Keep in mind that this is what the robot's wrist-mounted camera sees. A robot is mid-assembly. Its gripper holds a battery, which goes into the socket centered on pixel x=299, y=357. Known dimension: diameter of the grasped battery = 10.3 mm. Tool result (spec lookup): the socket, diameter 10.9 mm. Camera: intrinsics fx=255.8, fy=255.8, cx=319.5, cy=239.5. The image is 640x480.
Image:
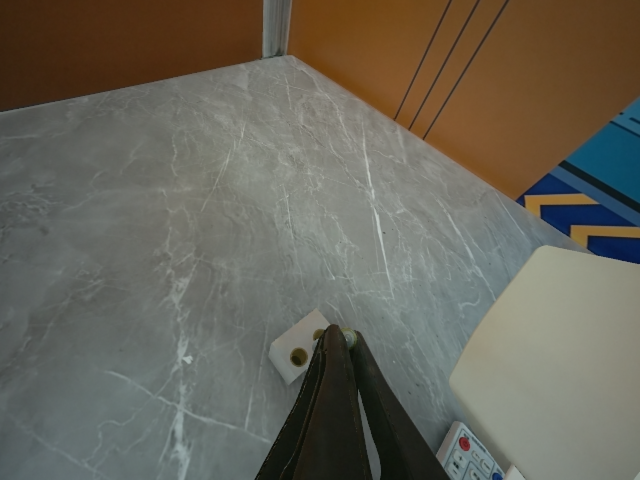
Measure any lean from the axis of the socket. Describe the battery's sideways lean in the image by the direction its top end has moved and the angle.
Right, 6°
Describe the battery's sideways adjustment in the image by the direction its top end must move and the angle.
Left, 6°
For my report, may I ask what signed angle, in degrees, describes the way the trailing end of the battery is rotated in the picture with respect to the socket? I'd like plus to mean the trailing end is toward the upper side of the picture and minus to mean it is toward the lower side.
-6°
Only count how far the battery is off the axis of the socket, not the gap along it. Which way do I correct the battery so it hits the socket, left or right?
left
